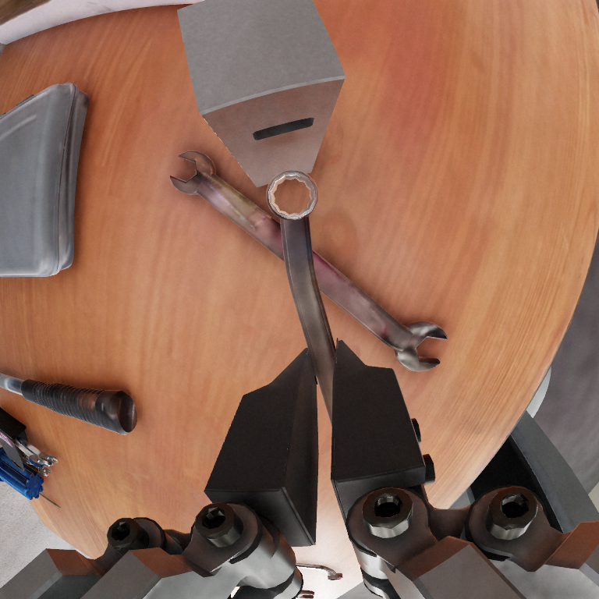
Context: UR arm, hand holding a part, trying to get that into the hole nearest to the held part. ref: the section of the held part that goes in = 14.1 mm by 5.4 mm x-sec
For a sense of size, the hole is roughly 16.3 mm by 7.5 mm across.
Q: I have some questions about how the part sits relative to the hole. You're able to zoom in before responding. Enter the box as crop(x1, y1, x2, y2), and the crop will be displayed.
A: crop(80, 40, 410, 370)
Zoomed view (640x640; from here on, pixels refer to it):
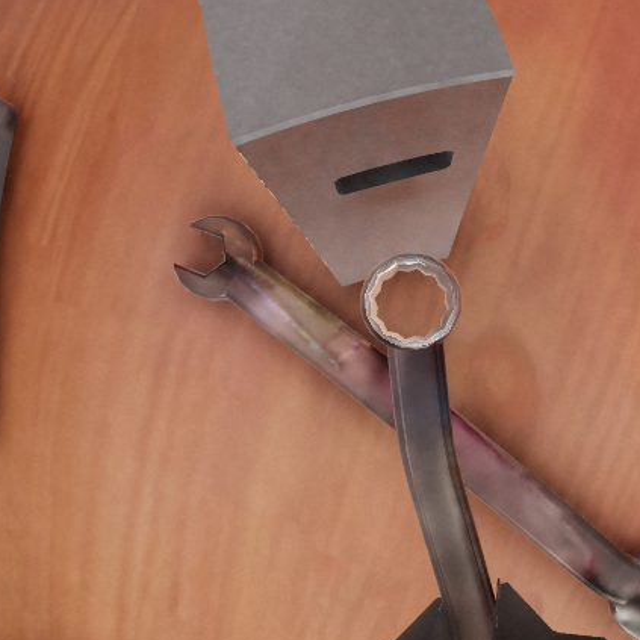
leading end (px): (397, 255)
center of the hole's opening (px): (394, 172)
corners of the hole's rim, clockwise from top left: (332, 179), (454, 148), (450, 168), (339, 196)
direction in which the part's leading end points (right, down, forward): [-0.27, -0.94, -0.23]
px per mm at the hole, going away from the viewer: 2.4
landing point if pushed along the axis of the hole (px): (377, 187)
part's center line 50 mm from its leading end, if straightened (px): (487, 582)

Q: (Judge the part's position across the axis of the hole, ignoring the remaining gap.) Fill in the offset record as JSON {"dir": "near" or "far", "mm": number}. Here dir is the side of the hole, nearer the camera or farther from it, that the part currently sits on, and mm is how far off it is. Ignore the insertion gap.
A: {"dir": "far", "mm": 4}

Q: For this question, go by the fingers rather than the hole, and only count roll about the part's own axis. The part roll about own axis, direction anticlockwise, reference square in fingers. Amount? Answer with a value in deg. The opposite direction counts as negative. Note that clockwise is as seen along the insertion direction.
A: -7
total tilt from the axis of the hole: 0°
